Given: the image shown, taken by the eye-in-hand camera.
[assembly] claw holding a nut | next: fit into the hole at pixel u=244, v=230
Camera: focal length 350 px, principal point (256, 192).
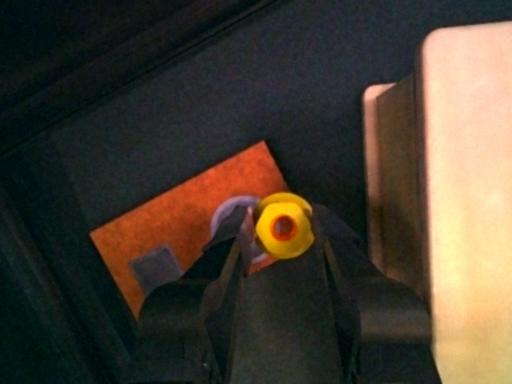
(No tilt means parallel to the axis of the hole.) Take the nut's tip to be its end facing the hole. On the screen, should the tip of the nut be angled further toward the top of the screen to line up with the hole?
Yes
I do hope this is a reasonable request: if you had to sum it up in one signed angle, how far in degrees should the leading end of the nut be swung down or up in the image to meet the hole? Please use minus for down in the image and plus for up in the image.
+5°
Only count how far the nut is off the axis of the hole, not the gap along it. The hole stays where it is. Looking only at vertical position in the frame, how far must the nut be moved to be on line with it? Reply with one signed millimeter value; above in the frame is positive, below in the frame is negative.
-10.8 mm
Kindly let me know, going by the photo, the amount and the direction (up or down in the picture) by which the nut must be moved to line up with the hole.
Down, 10.8 mm
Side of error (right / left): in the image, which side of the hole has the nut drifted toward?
Right
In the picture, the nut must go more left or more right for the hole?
More left
